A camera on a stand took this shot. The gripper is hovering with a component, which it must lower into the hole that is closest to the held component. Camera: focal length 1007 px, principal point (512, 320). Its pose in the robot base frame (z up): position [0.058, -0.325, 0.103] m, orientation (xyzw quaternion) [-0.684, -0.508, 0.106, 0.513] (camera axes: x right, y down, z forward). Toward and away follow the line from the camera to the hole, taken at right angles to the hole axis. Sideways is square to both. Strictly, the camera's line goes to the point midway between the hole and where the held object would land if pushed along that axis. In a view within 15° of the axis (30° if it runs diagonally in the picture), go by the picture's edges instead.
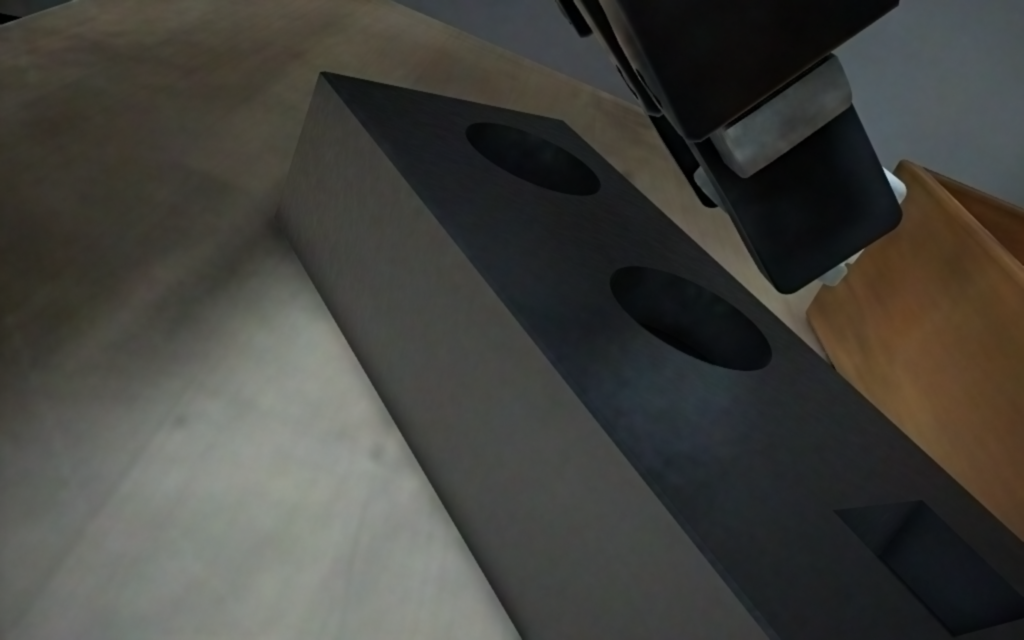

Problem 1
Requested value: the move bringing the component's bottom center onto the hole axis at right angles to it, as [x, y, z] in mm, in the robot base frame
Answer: [-0.6, -4.9, 0.0]
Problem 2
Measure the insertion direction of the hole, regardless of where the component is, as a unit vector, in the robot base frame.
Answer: [0.00, 0.00, -1.00]
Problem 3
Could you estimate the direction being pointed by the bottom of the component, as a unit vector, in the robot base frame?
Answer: [-0.04, -0.23, -0.97]
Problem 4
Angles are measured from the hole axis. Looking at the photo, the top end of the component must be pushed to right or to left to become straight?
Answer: left
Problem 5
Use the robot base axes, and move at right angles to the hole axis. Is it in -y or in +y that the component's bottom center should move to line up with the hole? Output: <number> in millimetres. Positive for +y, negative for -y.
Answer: -5
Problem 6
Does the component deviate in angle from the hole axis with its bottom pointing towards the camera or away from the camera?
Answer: Towards
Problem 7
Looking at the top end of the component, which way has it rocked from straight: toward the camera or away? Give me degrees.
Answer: Away from the camera, 9°
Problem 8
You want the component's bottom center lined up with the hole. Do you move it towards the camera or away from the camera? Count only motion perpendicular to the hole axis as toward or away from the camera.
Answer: Towards
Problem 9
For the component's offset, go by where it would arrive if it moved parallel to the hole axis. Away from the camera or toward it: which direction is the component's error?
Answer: Away from the camera.
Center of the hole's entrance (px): (691, 315)
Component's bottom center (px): (763, 229)
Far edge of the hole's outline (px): (707, 288)
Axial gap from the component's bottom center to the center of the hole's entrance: 19 mm
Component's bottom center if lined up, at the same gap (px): (741, 225)
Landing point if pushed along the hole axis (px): (712, 318)
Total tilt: 13°
